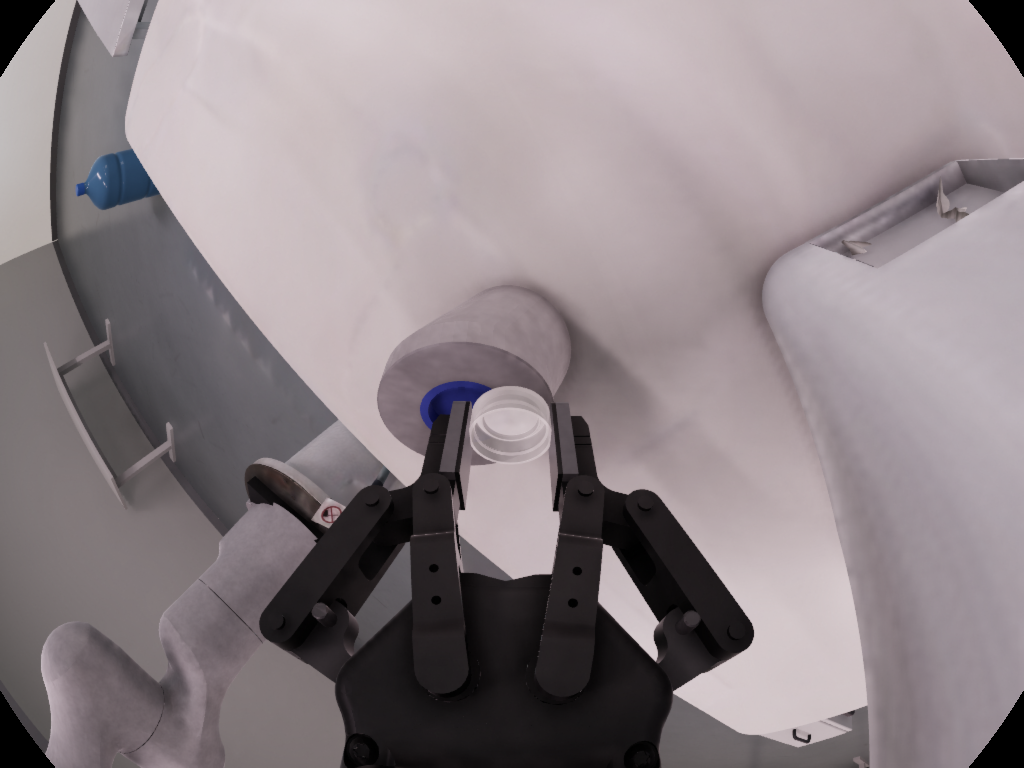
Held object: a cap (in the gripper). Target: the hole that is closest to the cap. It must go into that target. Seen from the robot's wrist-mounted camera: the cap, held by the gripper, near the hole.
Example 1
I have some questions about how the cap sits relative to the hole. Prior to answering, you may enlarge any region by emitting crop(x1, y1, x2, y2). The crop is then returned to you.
crop(340, 260, 650, 570)
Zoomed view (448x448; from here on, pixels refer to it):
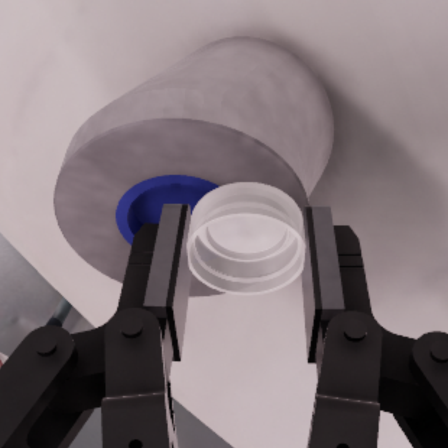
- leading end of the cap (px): (246, 223)
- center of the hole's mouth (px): (180, 222)
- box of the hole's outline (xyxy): [127, 184, 233, 256]
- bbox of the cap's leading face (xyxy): [191, 180, 303, 260]
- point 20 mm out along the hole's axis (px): (175, 274)
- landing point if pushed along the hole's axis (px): (246, 198)
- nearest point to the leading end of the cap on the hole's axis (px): (177, 247)

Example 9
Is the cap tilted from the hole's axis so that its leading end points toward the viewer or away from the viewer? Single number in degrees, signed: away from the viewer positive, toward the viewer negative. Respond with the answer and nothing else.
3

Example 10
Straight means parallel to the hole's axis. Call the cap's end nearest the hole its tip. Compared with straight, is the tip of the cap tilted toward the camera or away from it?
The tip is tilted 3° away from the camera.

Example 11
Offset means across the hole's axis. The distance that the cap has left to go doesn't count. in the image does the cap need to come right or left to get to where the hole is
left

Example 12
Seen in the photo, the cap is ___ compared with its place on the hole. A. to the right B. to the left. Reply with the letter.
A

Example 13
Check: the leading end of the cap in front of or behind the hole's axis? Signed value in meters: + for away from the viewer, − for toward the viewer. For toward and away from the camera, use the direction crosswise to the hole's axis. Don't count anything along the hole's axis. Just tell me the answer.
-0.0119

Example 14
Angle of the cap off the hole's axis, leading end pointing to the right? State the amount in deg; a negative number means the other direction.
1
